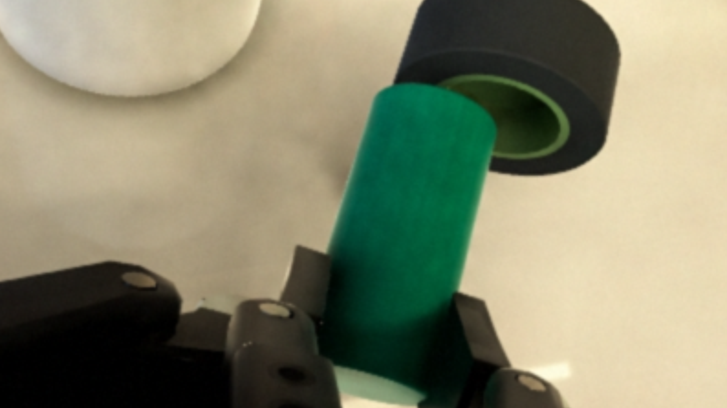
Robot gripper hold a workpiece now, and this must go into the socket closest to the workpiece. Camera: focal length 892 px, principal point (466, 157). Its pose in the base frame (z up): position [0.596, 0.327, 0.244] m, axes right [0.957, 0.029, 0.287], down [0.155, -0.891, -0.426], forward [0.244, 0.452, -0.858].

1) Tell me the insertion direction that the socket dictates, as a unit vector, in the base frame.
[0.21, 0.98, 0.00]

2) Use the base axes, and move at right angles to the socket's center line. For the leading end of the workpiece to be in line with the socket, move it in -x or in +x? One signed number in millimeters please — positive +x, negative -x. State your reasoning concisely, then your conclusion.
Move right ≈ 13.6 mm, along [0.97, -0.21, 0.15]
Move away from the camera ≈ 2.5 mm, along [0.15, -0.03, -0.99]
x: 13.6 × 0.97 + 2.5 × 0.15 = 13.6 mm
Answer: 13.6

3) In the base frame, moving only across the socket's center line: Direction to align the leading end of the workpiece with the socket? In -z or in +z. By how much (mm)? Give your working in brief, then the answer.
Move right ≈ 13.6 mm, along [0.97, -0.21, 0.15]
Move away from the camera ≈ 2.5 mm, along [0.15, -0.03, -0.99]
z: 13.6 × 0.15 + 2.5 × -0.99 = -0.4 mm
Answer: -z, 0.4 mm

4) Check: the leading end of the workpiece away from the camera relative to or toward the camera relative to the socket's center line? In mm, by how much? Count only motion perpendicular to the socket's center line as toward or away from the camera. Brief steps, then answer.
Leading end at (435, 116), socket at (497, 119)
Gap along the axis ≈ 5.2 mm
Pushed straight in, it lands at (440, 97)
Its miss has a component of 6.0 px toward the camera
Scale that way ≈ 2.39 px/mm
Offset = 6.0 / 2.39 = 2.5 mm
Answer: Toward, 2.5 mm

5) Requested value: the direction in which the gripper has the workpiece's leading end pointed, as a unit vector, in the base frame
[0.19, 0.98, 0.06]

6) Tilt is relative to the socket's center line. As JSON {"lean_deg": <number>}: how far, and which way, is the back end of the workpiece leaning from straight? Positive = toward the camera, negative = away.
{"lean_deg": -4}

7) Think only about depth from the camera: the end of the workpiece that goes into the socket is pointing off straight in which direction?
Toward the camera

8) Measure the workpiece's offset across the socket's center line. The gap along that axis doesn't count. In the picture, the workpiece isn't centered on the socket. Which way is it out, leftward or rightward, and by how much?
Leftward, 13.6 mm

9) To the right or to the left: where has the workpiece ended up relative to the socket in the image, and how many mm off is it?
To the left, 13.6 mm

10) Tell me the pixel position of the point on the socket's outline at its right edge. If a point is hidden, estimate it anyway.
(558, 136)

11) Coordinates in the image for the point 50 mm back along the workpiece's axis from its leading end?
(374, 332)

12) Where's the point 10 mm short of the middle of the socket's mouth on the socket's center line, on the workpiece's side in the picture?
(487, 156)

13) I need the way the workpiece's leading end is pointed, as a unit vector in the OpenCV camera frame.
[0.22, -0.87, 0.44]

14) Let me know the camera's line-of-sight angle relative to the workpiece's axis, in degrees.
62 degrees

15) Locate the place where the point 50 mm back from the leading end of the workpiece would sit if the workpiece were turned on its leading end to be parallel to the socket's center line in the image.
(372, 326)

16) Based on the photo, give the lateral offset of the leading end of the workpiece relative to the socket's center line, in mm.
13.8 mm
